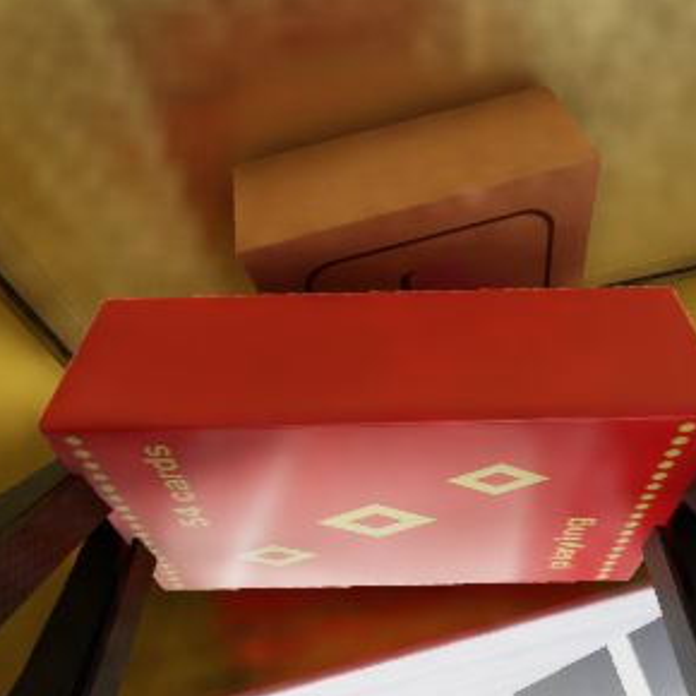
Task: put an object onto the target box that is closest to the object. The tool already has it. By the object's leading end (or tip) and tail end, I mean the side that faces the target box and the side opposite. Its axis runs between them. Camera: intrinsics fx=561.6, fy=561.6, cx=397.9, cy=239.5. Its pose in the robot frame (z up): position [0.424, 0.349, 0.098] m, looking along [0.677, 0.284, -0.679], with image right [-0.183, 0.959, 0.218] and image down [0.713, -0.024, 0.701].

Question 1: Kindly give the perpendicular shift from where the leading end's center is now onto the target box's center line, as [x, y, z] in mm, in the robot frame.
[-6.8, 11.0, 0.0]

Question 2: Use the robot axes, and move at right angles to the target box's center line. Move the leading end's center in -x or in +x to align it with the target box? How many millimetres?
-x, 6.8 mm

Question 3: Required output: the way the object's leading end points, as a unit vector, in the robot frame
[0.06, 0.22, -0.97]

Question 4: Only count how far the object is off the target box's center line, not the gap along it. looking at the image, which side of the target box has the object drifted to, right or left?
left

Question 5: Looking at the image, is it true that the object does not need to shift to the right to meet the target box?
No

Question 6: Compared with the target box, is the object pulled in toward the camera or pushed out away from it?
Pushed out

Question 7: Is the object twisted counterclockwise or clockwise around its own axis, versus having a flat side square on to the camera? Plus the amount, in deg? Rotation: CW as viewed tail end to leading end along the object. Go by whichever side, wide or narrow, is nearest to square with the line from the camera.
counterclockwise, 1°

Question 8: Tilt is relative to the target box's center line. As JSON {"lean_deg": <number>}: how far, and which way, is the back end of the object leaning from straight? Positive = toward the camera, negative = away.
{"lean_deg": 8}

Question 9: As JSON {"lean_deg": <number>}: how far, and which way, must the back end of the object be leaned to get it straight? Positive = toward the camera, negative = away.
{"lean_deg": -8}

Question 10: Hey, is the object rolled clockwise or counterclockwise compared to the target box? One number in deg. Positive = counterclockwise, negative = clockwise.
-8

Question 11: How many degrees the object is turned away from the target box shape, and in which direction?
8° clockwise

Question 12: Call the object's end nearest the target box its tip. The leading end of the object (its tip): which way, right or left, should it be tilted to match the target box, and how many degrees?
Left, 11°

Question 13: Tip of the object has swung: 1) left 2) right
2

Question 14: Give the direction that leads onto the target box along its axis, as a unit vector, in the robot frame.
[0.00, 0.00, -1.00]
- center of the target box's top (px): [439, 313]
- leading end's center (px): [392, 395]
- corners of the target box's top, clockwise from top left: [231, 253], [606, 153], [574, 351], [326, 422]
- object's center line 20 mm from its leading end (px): [392, 507]
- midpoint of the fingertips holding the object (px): [392, 433]
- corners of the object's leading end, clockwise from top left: [101, 295], [673, 282], [597, 465], [193, 474]
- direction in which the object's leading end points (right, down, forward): [-0.01, -0.64, 0.76]
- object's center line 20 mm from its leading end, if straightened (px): [419, 509]
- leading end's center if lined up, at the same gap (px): [458, 368]
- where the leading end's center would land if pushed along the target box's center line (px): [378, 338]
